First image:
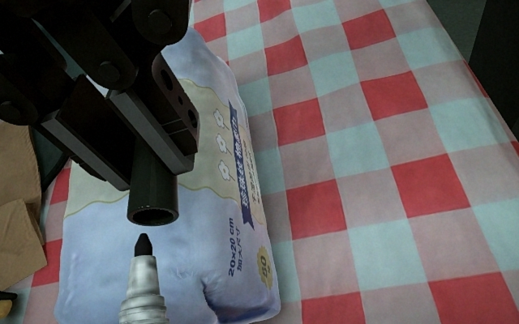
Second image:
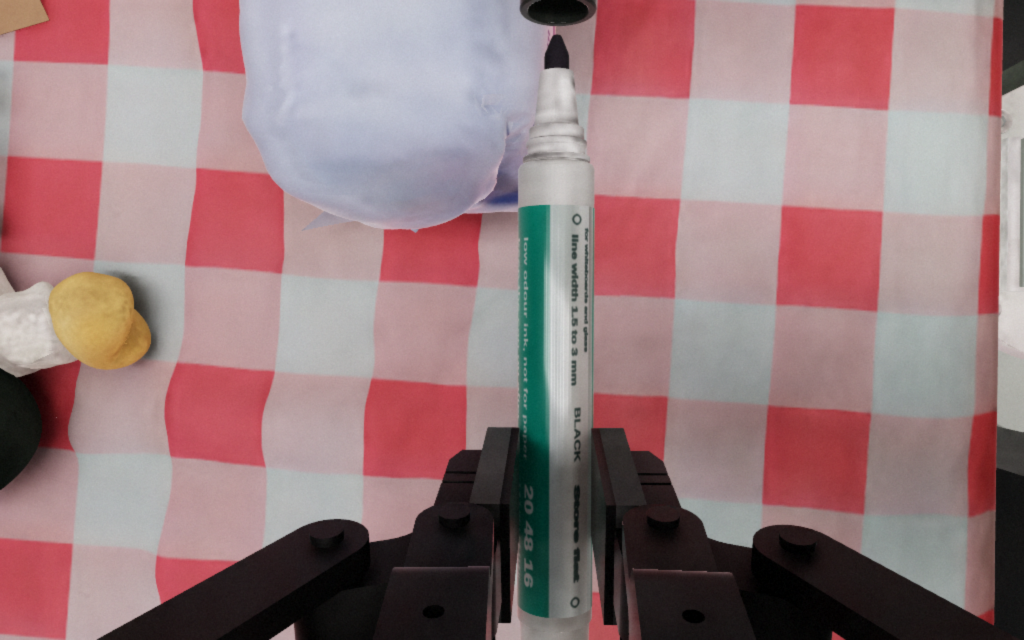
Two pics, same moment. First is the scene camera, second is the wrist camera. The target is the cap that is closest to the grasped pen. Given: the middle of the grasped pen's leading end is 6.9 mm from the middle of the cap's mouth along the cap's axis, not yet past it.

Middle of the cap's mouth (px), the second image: x=558, y=11
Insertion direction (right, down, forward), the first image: [-0.14, -0.85, 0.51]
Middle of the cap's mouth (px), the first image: x=153, y=217
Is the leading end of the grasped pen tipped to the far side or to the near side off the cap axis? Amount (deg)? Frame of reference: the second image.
2° to the near side
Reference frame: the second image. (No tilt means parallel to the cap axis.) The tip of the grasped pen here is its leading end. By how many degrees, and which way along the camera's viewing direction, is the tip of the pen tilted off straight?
2° toward the camera
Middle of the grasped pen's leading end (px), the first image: x=143, y=233
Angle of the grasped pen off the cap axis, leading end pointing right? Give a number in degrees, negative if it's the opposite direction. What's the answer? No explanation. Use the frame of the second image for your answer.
-1
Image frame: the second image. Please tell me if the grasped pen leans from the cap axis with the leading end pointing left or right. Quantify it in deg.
1° left
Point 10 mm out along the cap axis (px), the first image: x=152, y=247
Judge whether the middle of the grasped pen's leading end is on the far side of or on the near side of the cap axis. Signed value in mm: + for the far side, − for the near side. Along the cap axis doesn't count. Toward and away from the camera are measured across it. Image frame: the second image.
-5
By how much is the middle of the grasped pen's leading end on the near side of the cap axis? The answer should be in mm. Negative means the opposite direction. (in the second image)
+5
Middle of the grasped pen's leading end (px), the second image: x=556, y=35
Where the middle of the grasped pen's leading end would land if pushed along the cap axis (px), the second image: x=557, y=2
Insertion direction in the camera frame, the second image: [0.02, -1.00, 0.00]
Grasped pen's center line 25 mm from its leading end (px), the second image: x=556, y=158
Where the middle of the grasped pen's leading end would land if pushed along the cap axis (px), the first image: x=144, y=212
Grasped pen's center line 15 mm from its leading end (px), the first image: x=143, y=284
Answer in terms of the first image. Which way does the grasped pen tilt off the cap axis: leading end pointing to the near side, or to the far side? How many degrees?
1° to the near side
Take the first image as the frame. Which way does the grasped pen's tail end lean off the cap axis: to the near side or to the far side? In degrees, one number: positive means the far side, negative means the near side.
+1
